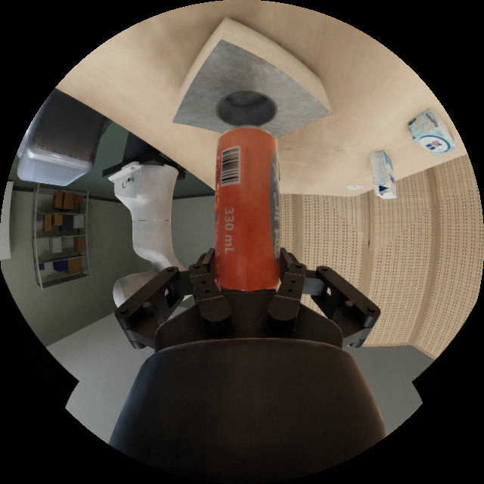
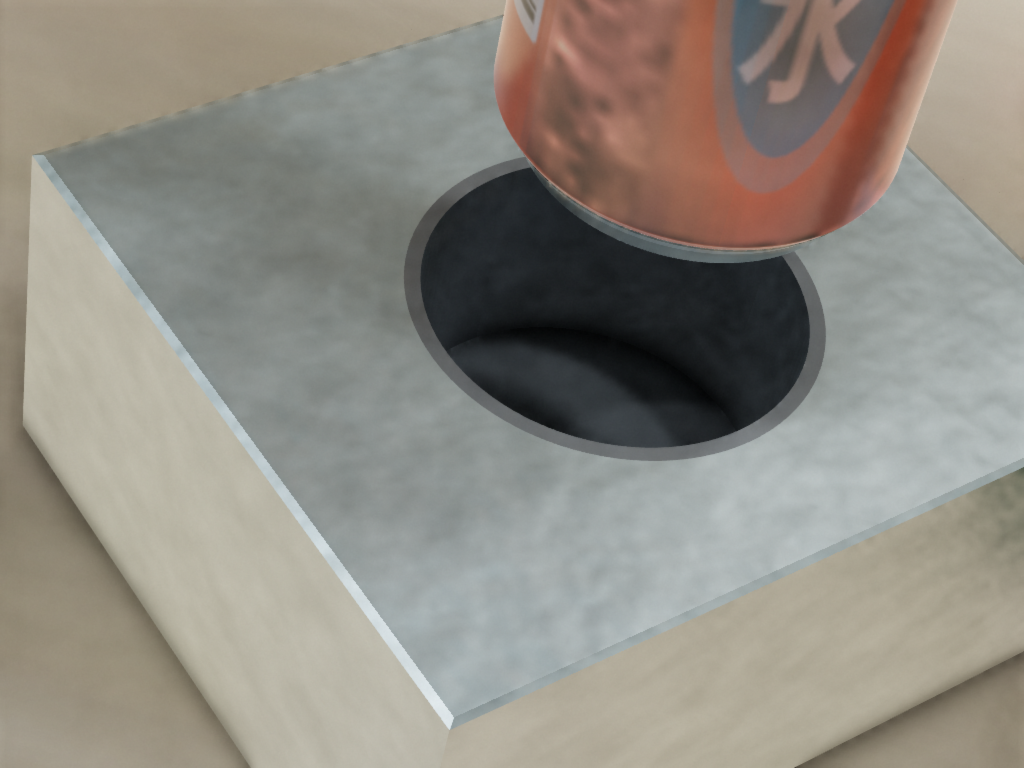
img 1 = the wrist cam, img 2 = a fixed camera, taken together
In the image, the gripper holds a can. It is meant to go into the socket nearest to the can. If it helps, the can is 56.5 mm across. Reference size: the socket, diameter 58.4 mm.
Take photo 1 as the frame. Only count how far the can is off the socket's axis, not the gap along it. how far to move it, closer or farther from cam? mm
closer, 3.9 mm
